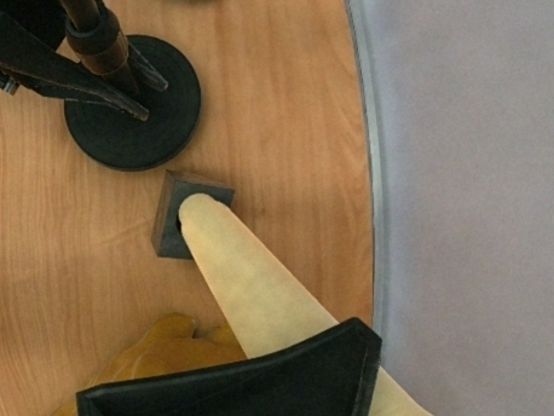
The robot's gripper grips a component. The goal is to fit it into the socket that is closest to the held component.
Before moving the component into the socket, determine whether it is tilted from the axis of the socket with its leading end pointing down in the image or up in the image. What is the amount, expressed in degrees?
Up, 2 degrees
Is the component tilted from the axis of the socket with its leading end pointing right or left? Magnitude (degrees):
Right, 1 degree
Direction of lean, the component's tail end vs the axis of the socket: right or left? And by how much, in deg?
Left, 1 degree
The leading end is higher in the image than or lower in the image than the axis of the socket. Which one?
Higher
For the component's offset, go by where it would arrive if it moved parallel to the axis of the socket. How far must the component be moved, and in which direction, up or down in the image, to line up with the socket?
8 mm down
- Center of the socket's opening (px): (196, 220)
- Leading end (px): (197, 211)
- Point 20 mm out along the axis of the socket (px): (205, 233)
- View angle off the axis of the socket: 28 degrees
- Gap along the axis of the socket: 4 mm
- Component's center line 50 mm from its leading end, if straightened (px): (226, 245)
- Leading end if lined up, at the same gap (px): (198, 223)
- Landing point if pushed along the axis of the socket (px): (195, 209)
